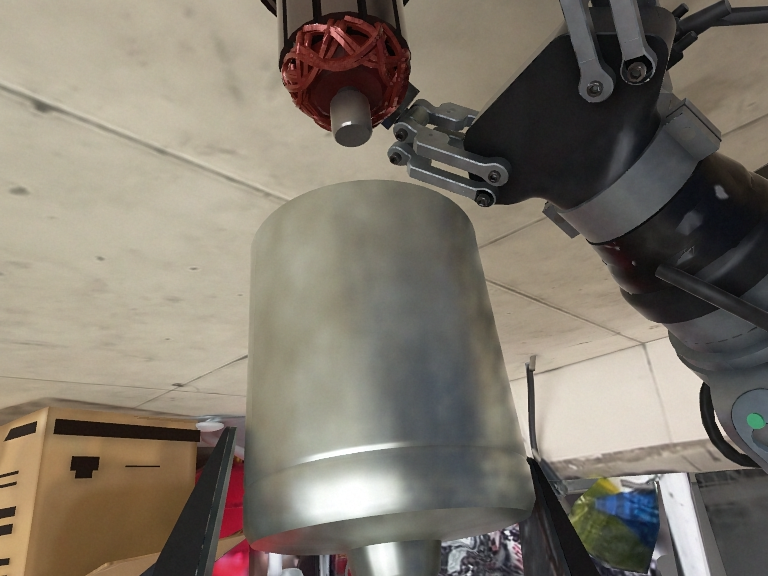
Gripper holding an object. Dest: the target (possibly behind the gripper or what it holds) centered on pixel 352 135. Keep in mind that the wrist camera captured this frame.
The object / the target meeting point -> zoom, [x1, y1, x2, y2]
[170, 90, 530, 450]
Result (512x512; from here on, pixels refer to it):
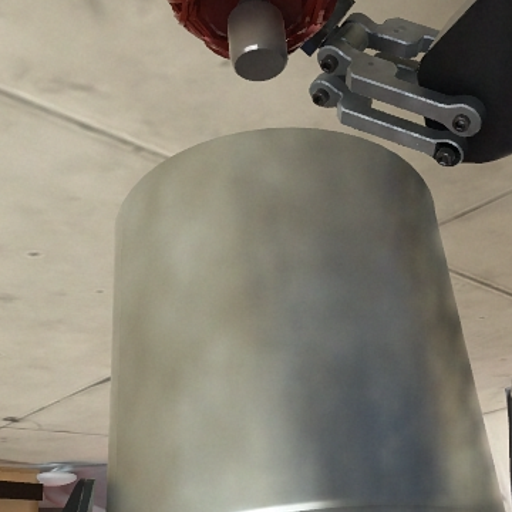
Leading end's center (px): [276, 236]
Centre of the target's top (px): [259, 65]
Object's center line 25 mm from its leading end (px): [288, 357]
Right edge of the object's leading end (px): [433, 221]
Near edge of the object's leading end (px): [265, 126]
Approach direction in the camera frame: [-0.10, -0.92, 0.39]
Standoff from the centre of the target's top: 35.7 mm
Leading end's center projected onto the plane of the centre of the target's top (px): [261, 81]
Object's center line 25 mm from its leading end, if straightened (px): [289, 364]
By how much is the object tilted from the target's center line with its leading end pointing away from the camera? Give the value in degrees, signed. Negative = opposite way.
8
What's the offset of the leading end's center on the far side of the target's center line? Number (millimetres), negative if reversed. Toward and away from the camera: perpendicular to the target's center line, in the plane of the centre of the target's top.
5.1
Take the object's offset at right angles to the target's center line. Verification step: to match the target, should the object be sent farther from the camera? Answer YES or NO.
NO
